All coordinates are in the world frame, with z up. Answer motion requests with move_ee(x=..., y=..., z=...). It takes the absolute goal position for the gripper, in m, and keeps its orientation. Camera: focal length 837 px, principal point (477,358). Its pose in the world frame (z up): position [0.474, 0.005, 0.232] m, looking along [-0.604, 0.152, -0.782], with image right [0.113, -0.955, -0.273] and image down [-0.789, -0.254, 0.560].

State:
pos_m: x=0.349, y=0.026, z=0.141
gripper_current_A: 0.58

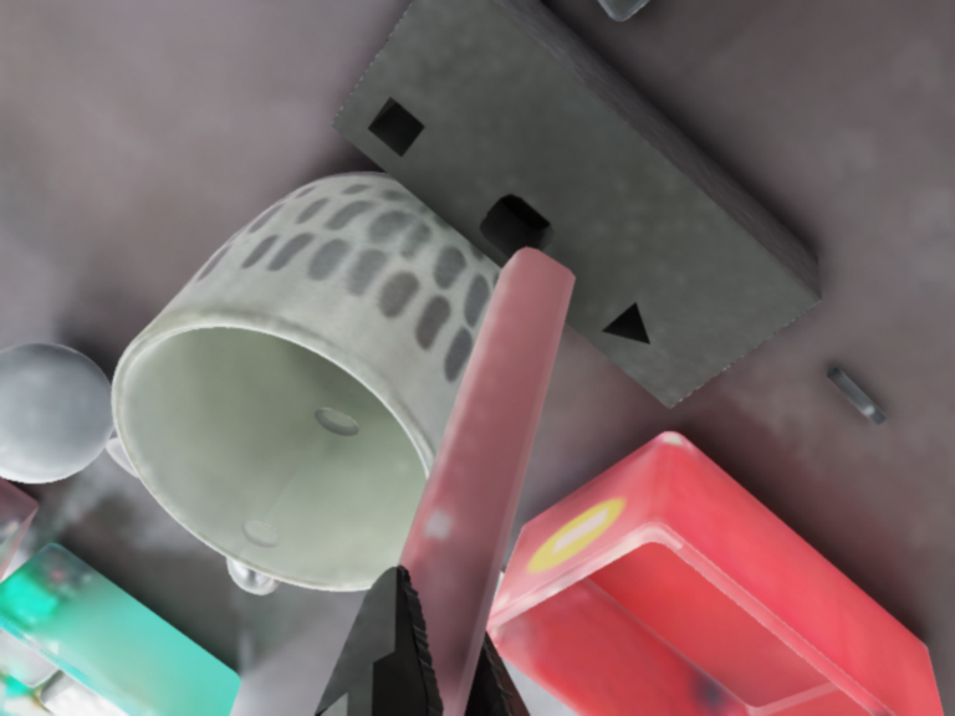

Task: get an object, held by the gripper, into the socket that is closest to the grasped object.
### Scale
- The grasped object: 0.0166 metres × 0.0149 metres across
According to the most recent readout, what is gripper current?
0.58 A
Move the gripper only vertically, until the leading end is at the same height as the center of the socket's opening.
move_ee(x=0.349, y=0.026, z=0.111)
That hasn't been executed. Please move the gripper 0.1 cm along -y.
move_ee(x=0.349, y=0.025, z=0.141)
